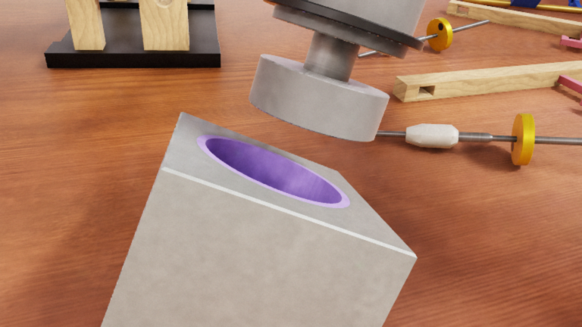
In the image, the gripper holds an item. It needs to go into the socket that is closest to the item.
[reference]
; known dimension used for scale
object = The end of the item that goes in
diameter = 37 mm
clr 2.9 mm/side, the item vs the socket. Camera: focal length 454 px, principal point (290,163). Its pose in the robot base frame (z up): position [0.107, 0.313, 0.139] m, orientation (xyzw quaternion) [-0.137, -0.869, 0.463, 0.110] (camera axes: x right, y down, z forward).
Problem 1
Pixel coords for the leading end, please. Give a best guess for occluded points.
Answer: (311,117)

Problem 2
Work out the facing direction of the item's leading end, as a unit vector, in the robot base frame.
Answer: [0.32, 0.17, -0.93]

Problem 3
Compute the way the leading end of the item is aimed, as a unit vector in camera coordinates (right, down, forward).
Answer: [-0.30, 0.91, 0.28]

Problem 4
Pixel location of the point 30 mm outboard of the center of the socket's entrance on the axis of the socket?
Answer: (316,72)

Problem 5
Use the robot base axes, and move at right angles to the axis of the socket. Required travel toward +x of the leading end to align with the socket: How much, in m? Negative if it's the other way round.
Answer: 0.0024

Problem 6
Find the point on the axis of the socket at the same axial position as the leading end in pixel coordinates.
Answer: (299,112)

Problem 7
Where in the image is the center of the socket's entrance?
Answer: (274,168)

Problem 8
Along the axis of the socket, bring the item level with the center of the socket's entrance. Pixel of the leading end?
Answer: (286,175)

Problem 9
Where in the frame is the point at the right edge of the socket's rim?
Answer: (341,197)

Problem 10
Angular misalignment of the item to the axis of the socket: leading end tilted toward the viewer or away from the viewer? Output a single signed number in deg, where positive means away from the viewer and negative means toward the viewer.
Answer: 5.3

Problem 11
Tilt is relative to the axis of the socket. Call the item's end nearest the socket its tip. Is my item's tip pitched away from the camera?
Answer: Yes.

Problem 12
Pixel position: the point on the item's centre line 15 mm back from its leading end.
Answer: (328,66)

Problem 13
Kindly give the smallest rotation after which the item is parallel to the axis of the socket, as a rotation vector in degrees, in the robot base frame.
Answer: [2, -7, -1]

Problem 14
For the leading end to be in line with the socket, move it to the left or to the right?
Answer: Left

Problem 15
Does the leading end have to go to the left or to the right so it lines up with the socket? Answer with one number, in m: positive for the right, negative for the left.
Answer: -0.0038

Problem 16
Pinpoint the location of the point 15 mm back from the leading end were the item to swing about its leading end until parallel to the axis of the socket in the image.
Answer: (333,67)

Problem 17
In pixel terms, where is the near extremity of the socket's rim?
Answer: (266,185)

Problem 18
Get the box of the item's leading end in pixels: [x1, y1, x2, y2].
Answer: [248, 96, 373, 142]

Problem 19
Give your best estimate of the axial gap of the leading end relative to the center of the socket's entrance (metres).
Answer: 0.0181 m

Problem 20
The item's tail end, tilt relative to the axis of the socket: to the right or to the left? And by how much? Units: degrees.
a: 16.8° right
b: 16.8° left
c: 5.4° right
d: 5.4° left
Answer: d

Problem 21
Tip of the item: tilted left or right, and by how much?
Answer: Right by 5.4°

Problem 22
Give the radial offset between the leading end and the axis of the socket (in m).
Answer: 0.0041 m
